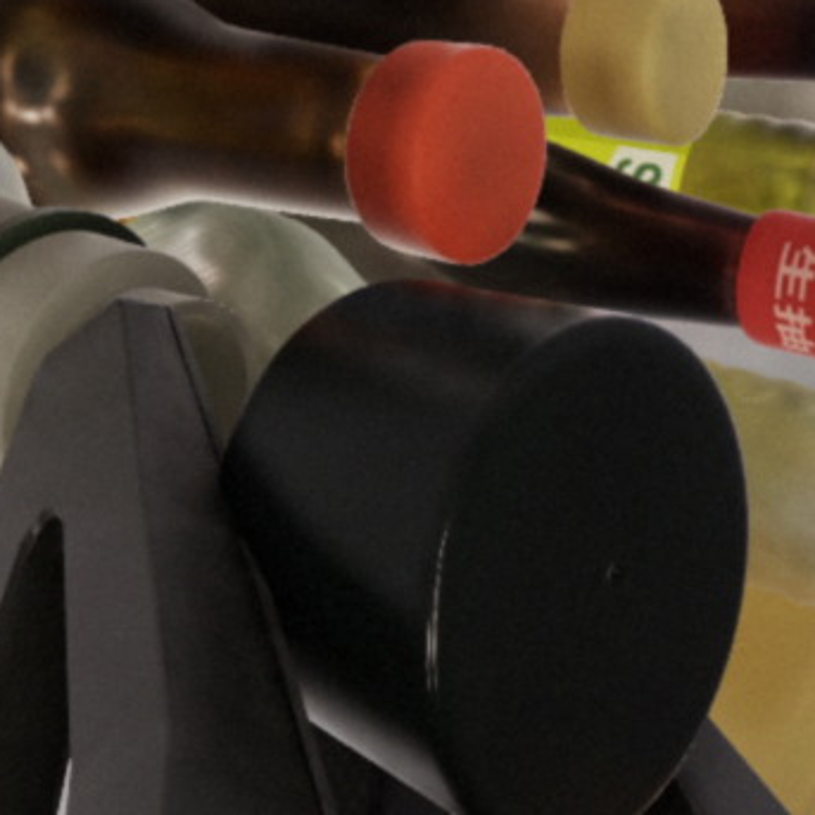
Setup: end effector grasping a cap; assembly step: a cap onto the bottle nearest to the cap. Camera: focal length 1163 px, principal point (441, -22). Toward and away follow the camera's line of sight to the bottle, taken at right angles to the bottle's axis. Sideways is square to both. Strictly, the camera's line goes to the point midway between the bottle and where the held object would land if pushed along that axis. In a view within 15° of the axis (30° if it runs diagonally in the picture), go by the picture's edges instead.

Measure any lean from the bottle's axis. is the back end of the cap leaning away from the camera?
no

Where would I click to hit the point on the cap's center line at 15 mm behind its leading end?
(531, 541)

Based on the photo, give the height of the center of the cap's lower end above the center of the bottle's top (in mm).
26.2

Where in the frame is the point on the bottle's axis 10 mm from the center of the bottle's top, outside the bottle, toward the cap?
(253, 438)

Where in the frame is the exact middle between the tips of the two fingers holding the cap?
(271, 357)

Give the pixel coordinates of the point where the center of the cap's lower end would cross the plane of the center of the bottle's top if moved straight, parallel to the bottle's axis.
(170, 394)

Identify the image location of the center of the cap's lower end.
(384, 486)

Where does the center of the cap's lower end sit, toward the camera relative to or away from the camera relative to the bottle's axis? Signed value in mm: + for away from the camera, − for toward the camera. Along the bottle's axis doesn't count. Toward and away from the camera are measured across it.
-1.8

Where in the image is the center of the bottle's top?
(180, 407)
